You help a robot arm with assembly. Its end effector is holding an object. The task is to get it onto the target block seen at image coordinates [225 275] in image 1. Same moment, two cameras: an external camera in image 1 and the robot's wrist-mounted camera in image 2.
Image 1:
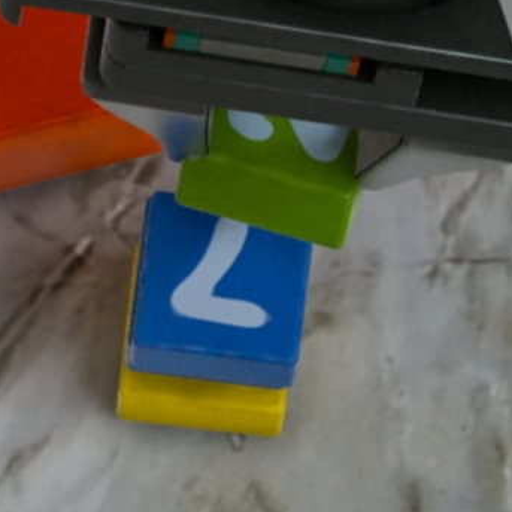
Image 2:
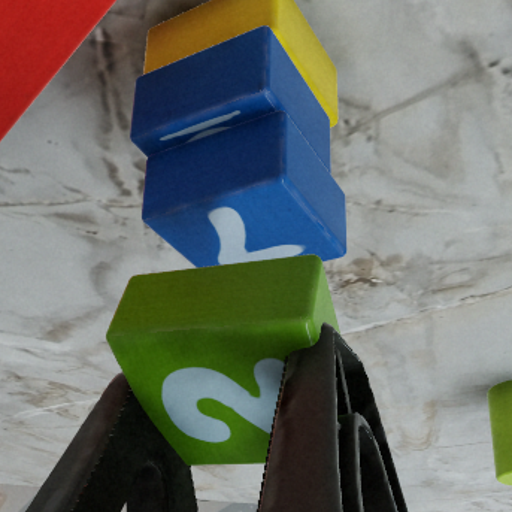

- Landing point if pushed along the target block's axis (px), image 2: (250, 200)
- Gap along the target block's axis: 24.4 mm

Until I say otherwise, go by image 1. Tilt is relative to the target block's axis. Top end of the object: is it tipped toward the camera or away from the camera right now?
away
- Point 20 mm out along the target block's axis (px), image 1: (230, 236)
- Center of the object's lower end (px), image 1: (278, 170)

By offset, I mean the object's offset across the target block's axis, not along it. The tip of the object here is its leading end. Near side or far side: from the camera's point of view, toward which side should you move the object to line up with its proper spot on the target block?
Near side

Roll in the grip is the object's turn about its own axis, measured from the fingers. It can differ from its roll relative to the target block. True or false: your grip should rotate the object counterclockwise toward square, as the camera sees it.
True

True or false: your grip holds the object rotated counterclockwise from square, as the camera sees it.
False
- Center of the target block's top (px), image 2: (247, 240)
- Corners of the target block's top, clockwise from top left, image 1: (151, 188), (316, 207), (300, 363), (133, 344)
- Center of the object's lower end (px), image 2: (246, 335)
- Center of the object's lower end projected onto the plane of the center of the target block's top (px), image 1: (271, 219)
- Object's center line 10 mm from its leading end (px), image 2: (235, 383)
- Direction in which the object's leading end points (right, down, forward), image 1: [-0.12, 0.66, 0.74]

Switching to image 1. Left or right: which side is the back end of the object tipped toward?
Right

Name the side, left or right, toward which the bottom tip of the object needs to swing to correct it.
right
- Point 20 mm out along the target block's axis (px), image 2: (244, 342)

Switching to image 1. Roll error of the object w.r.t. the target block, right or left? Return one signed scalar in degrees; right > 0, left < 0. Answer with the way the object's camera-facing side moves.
-11
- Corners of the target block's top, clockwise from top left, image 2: (137, 222), (282, 177), (350, 257), (219, 290)
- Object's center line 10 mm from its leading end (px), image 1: (287, 129)
